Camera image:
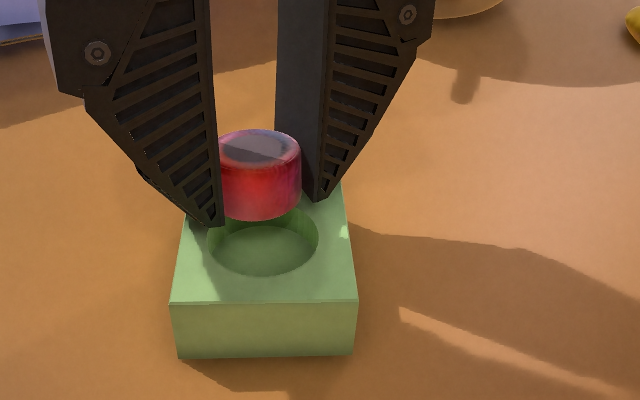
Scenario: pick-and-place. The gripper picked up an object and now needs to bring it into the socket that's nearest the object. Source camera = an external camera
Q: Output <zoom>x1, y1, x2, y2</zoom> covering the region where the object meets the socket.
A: <zoom>150, 100, 390, 340</zoom>
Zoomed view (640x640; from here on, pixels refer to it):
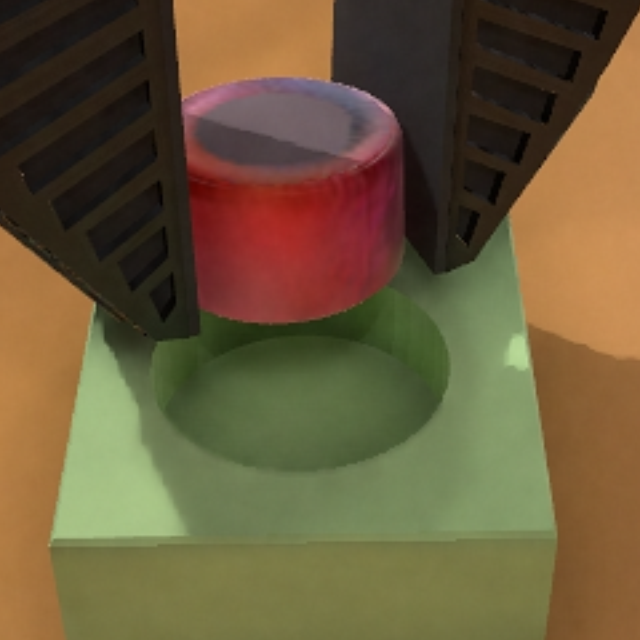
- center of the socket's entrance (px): (301, 362)
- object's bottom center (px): (281, 260)
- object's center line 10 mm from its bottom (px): (276, 173)
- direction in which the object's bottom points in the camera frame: [-0.01, 0.84, 0.54]
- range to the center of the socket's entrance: 14.7 cm
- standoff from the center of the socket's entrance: 1.3 mm
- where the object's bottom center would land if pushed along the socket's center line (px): (282, 271)
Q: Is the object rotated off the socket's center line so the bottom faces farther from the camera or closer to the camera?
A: closer
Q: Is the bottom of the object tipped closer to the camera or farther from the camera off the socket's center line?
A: closer
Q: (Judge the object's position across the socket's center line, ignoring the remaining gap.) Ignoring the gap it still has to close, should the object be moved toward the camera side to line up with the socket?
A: Yes
